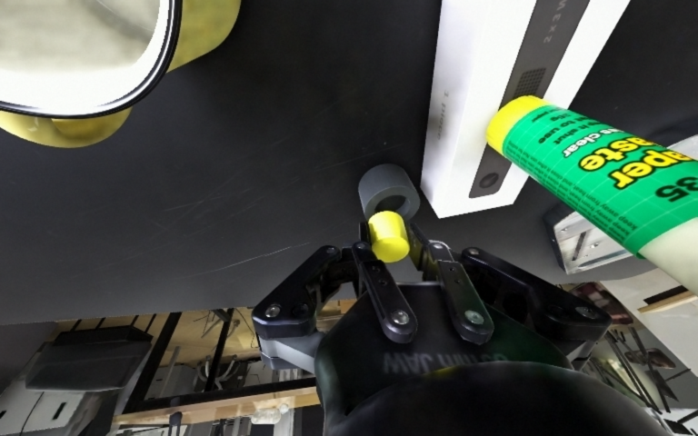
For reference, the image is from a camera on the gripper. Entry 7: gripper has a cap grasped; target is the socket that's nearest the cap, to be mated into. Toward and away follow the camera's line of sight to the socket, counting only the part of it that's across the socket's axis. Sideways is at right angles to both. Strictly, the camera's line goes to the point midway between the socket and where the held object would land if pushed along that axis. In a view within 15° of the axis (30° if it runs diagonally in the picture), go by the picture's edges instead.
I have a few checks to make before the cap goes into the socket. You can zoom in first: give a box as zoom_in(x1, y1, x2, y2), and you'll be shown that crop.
zoom_in(340, 170, 440, 270)
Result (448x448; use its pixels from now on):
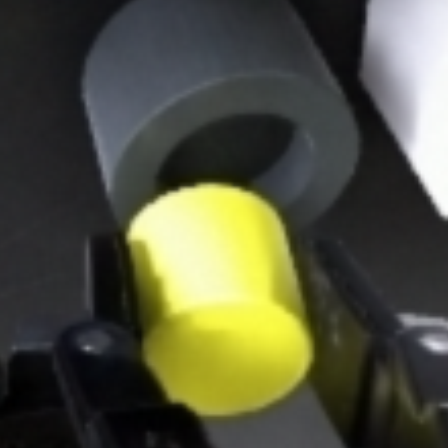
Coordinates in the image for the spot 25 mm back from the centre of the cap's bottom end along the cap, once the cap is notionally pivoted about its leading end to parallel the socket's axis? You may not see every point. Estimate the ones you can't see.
(238, 352)
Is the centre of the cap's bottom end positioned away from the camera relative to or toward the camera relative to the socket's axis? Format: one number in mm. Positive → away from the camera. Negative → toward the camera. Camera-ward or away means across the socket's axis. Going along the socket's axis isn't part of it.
4.4
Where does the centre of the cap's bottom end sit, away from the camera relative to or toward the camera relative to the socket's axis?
Away
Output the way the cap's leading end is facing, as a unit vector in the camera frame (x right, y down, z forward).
[0.02, -0.64, 0.77]
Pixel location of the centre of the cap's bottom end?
(203, 246)
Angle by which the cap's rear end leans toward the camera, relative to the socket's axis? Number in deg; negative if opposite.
7.9
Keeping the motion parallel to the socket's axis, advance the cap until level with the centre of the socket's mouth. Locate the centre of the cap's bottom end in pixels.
(190, 208)
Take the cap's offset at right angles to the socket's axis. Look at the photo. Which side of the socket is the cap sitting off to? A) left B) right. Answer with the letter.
A
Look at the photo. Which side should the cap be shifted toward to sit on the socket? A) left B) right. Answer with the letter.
B
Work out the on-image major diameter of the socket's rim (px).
166 px
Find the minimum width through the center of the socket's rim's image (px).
111 px
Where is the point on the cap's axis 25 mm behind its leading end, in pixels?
(221, 344)
